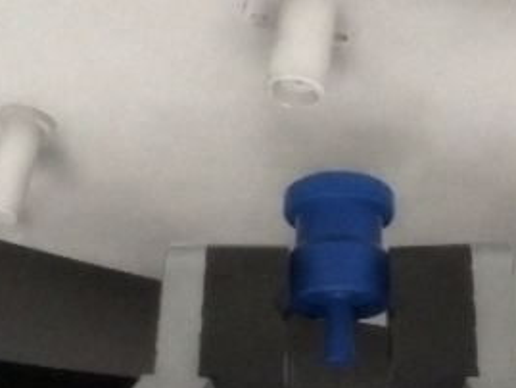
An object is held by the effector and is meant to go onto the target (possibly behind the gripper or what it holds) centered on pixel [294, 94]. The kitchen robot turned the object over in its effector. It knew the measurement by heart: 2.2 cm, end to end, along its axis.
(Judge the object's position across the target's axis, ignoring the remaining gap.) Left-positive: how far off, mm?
-7.6 mm
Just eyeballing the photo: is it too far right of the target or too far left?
It's too far right.
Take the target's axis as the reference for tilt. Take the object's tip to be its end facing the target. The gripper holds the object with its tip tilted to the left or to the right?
The tip is tilted to the left.
